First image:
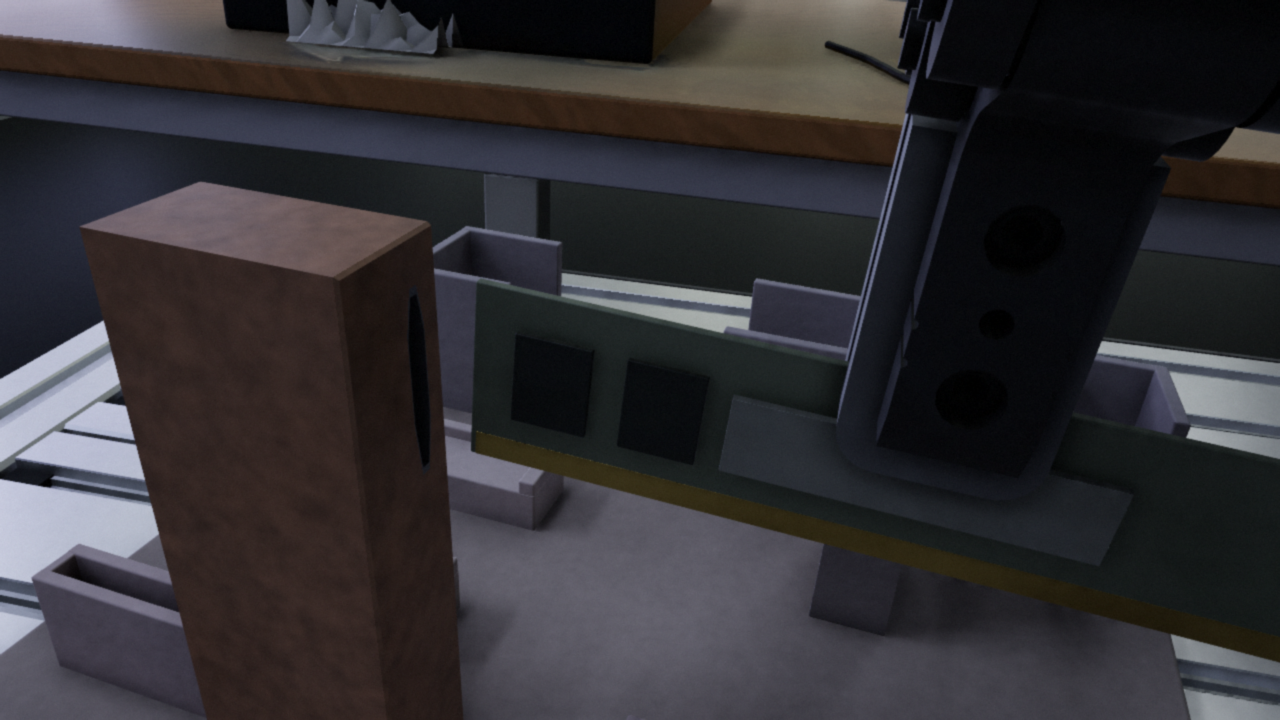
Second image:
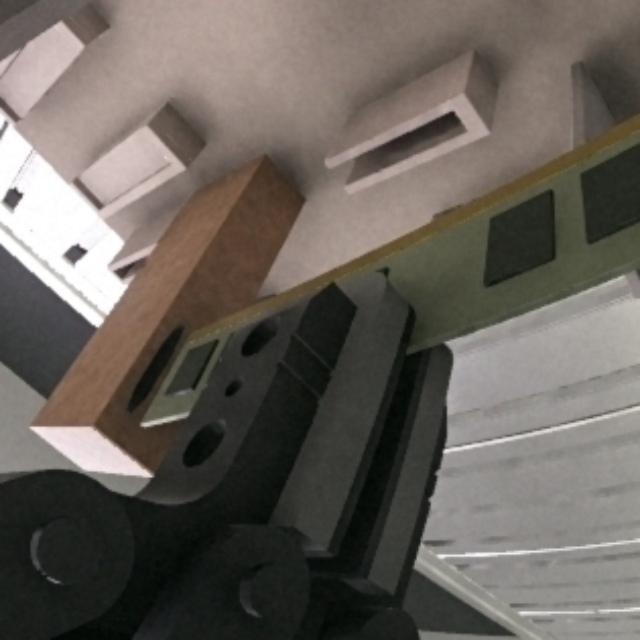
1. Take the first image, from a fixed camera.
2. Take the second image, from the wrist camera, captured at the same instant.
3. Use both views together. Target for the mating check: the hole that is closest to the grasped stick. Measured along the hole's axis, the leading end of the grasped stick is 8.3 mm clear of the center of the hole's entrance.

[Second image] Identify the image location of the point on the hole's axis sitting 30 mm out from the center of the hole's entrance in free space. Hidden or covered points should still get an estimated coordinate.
(242, 350)

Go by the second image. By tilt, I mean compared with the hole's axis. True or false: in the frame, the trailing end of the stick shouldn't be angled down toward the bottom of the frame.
False

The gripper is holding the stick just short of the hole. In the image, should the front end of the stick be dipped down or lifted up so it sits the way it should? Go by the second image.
up

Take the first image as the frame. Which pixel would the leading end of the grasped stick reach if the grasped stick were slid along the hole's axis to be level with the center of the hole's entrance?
(417, 356)

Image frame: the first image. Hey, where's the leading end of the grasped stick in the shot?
(474, 368)

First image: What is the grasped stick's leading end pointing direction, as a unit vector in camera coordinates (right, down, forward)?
[-0.96, -0.23, 0.16]

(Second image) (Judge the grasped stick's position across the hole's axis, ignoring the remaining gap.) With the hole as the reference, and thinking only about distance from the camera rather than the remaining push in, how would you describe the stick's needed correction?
Further from the camera

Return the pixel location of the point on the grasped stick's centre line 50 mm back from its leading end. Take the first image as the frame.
(864, 463)

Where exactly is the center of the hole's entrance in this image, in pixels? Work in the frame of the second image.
(156, 366)

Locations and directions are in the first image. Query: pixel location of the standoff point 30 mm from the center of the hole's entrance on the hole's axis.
(632, 433)

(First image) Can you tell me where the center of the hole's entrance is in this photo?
(420, 384)

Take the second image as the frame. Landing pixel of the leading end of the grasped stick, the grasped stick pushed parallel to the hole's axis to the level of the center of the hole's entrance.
(147, 381)

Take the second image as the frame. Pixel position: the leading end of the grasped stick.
(168, 378)

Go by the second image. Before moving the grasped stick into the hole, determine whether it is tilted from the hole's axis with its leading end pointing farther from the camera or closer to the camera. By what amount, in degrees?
0.0°

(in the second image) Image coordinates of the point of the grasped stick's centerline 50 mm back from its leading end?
(343, 314)
